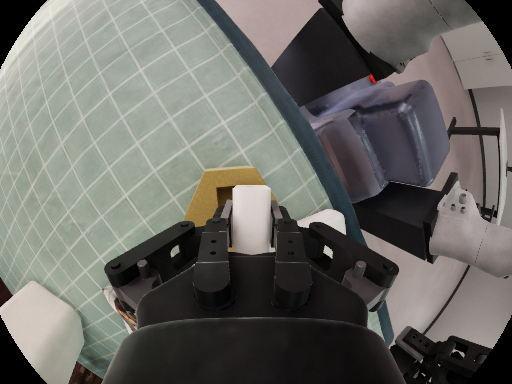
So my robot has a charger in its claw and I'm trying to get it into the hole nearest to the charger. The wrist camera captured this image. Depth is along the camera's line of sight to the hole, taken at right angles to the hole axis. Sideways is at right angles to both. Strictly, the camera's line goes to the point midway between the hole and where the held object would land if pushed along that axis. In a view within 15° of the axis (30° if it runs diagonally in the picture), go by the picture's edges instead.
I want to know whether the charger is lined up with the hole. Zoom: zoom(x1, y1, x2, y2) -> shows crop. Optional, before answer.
zoom(170, 150, 300, 280)
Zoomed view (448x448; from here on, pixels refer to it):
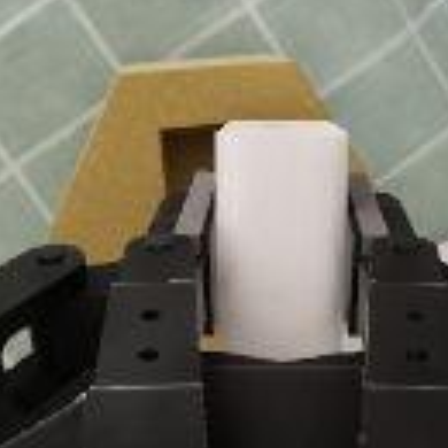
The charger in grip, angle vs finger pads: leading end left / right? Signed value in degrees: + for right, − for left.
0.1
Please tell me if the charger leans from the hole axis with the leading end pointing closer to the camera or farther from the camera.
Farther
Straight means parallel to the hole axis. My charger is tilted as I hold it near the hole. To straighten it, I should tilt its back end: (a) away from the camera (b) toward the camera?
a
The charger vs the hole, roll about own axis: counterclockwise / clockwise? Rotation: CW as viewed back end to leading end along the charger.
Clockwise
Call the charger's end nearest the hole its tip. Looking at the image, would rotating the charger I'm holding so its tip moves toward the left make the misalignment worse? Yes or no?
No
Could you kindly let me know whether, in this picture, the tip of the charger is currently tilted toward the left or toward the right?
The tip is tilted toward the right.
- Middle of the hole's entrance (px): (219, 217)
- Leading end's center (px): (281, 214)
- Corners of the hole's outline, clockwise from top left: (159, 129), (263, 119), (275, 296), (178, 308)
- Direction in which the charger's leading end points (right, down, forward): [-0.02, -0.09, 1.00]
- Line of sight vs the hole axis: 17.3°
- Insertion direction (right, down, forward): [-0.23, -0.17, 0.96]
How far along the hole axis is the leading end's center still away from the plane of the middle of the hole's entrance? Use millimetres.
Hard to tell at this size: roughly 0 to 18 mm. A closer look would help.
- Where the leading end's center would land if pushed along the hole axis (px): (272, 203)
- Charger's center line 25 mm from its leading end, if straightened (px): (303, 243)
